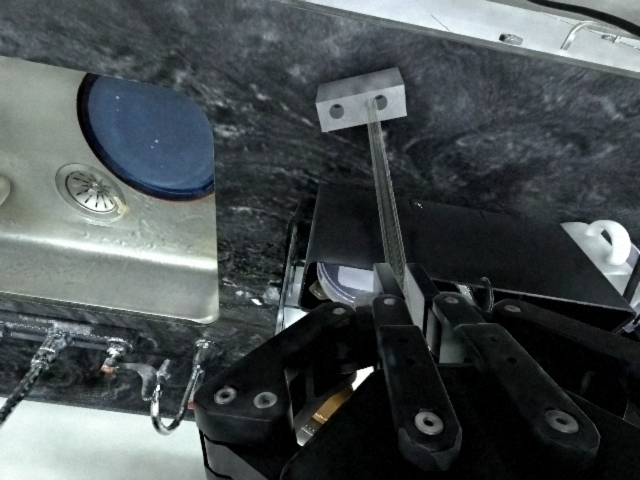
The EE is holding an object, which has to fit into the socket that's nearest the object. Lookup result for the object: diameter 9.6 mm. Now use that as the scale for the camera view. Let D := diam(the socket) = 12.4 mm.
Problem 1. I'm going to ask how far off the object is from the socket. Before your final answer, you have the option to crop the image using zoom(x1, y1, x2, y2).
zoom(330, 70, 430, 170)
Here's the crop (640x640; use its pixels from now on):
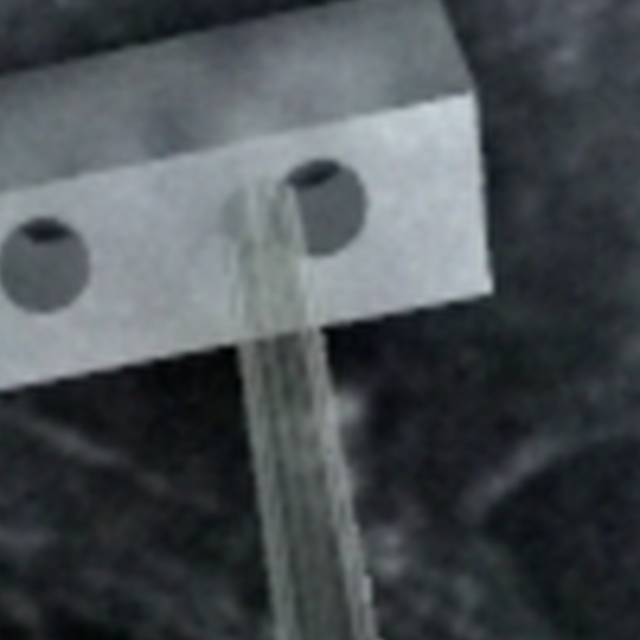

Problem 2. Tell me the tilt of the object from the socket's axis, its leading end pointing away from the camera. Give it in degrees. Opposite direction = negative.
-7

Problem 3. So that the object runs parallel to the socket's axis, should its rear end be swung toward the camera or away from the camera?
toward

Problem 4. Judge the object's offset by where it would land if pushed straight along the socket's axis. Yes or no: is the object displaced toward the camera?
Yes
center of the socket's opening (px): (318,209)
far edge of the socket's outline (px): (326,257)
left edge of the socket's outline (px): (270,222)
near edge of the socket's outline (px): (310,161)
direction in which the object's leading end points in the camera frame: [0.02, -0.74, 0.67]
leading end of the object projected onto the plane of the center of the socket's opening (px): (257,202)
